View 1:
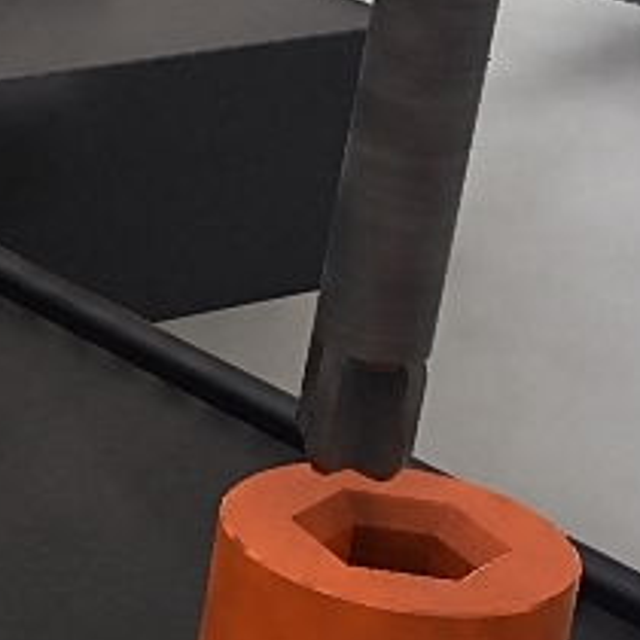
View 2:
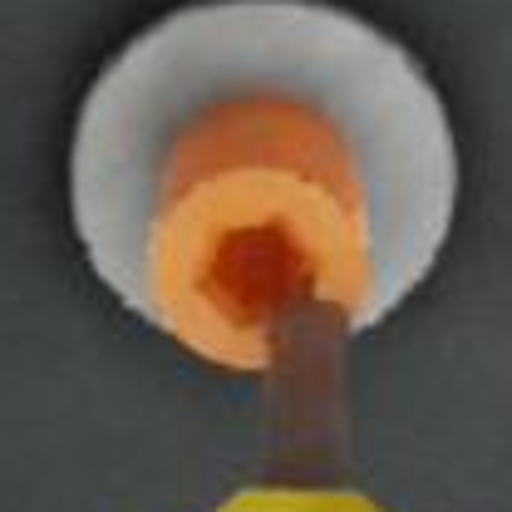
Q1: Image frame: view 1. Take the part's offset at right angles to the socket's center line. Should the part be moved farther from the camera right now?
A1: Yes
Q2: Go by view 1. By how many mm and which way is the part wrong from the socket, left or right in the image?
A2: 4.8 mm left
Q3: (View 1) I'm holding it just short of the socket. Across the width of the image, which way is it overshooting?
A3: To the left.
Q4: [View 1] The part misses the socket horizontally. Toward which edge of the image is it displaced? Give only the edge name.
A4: left
